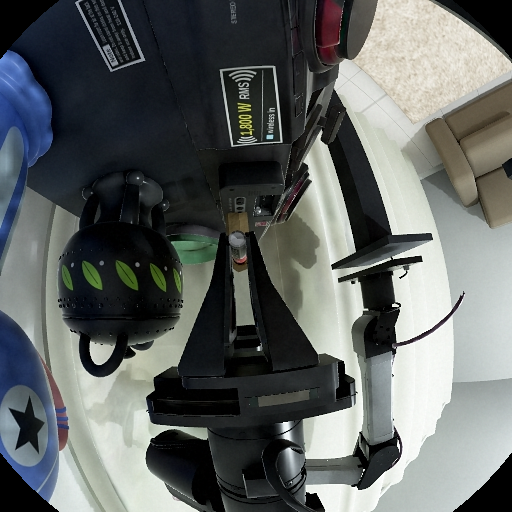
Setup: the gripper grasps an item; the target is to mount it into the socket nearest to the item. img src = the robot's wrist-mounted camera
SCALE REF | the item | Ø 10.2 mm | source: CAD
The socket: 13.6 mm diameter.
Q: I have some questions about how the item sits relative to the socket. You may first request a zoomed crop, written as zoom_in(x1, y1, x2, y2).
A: zoom_in(180, 220, 280, 320)
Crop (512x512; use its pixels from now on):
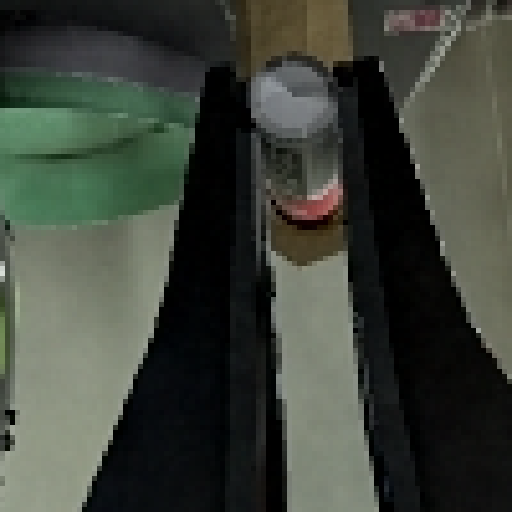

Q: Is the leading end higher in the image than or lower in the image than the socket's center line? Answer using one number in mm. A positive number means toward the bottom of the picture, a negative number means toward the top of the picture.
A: -0.3

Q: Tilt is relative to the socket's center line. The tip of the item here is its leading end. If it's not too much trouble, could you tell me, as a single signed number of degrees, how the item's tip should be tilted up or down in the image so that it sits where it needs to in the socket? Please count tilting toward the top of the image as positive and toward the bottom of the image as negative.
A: +13°

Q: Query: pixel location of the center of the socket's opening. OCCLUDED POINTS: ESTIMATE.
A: [310, 190]

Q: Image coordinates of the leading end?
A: [307, 188]

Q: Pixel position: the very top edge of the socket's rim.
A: [310, 144]

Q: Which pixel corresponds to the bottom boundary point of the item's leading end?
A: [306, 221]

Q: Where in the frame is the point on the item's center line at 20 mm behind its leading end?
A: [301, 153]

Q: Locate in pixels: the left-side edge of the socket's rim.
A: [264, 190]

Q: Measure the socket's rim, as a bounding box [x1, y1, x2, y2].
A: [264, 144, 356, 236]

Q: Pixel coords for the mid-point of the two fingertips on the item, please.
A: [293, 83]

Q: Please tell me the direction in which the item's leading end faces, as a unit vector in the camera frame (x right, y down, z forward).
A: [-0.04, 0.24, 0.97]

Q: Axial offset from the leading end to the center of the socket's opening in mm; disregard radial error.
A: Can't tell exactly from nearly end-on: about 0 to 5 mm. A look from the side would help.

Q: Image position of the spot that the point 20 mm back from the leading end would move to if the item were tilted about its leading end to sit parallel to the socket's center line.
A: [308, 188]

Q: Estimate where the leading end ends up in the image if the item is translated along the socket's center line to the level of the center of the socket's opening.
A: [306, 188]

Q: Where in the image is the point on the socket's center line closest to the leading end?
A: [310, 190]
